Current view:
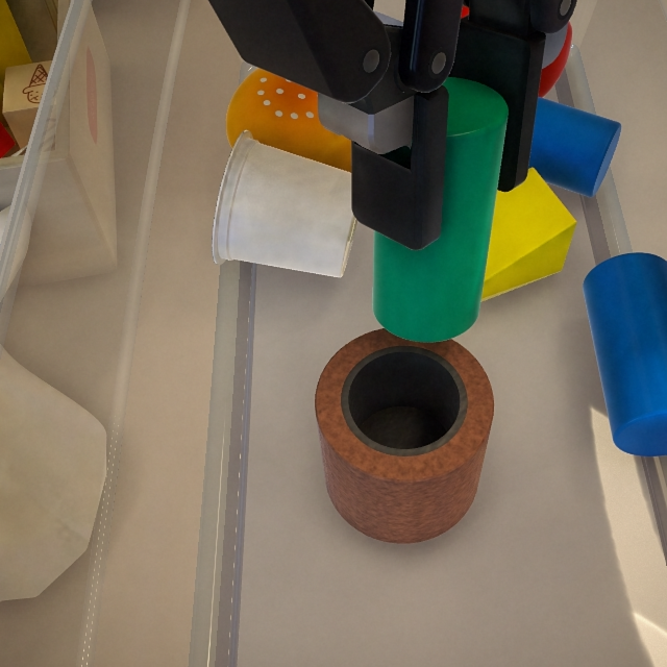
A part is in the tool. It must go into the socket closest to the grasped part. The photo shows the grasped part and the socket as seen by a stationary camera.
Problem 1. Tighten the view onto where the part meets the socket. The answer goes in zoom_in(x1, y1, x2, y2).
zoom_in(270, 170, 630, 530)
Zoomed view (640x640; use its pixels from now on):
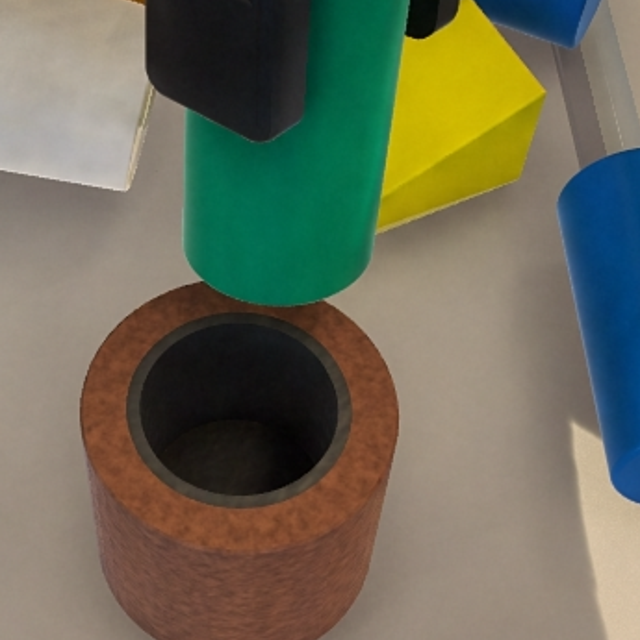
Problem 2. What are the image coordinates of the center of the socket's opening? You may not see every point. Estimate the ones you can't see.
(238, 406)
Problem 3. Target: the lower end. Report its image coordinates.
(277, 246)
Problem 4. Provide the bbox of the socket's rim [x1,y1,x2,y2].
[139, 323, 337, 495]
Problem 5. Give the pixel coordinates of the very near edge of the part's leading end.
(274, 310)
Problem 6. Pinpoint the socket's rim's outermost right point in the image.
(339, 412)
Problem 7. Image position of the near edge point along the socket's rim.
(232, 495)
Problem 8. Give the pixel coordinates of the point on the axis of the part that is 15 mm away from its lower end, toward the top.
(282, 166)
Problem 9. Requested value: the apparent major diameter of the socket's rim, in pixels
198 px
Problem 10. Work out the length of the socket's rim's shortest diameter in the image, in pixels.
172 px
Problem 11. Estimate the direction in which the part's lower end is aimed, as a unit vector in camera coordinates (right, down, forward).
[0.02, 0.75, 0.66]
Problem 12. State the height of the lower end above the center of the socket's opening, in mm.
17 mm
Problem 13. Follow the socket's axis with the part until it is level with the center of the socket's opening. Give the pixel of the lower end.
(272, 307)
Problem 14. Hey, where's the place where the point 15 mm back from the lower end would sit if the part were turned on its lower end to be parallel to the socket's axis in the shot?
(281, 184)
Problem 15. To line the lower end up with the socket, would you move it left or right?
left
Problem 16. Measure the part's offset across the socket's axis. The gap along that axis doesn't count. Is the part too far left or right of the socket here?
right
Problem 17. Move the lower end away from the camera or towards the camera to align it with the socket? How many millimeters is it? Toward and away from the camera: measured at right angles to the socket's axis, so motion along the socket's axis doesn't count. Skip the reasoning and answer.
towards, 19 mm
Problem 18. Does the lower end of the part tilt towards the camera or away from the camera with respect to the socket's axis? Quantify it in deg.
towards, 14.1°
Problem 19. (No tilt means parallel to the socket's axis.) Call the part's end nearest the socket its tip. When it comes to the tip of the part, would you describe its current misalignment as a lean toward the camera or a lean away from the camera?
Toward
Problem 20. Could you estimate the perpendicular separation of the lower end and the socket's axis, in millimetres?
19 mm
